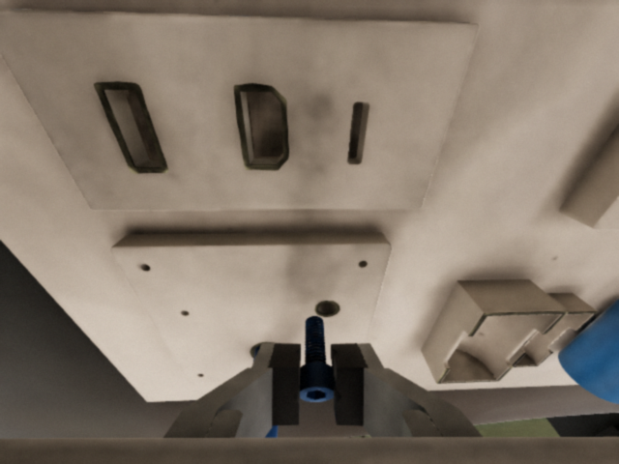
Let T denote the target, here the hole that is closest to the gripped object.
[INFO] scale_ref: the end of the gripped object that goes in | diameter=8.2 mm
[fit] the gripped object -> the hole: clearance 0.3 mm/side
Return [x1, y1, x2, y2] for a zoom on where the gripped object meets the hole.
[220, 270, 370, 420]
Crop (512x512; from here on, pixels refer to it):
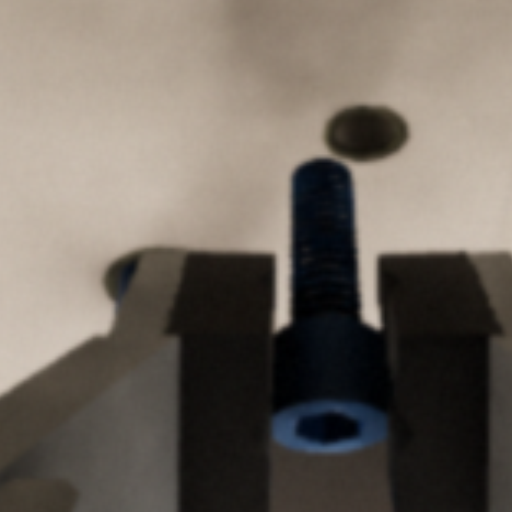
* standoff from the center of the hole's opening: 9 mm
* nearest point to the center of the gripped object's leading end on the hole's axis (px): (373, 192)

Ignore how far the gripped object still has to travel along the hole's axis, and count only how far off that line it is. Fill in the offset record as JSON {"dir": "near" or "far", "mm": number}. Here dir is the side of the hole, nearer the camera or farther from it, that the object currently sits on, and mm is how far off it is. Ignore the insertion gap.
{"dir": "near", "mm": 4}

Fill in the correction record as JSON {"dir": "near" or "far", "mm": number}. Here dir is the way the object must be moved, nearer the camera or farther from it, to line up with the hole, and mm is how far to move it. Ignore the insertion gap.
{"dir": "far", "mm": 4}
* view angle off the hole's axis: 52 degrees
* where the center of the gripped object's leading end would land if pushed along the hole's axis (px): (318, 119)
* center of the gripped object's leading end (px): (322, 177)
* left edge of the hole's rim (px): (334, 137)
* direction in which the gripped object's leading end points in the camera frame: [-0.01, -0.56, 0.83]
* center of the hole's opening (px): (365, 134)

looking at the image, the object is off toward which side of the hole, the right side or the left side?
the left side

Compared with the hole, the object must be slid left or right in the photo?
Right
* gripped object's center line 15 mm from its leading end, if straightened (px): (329, 293)
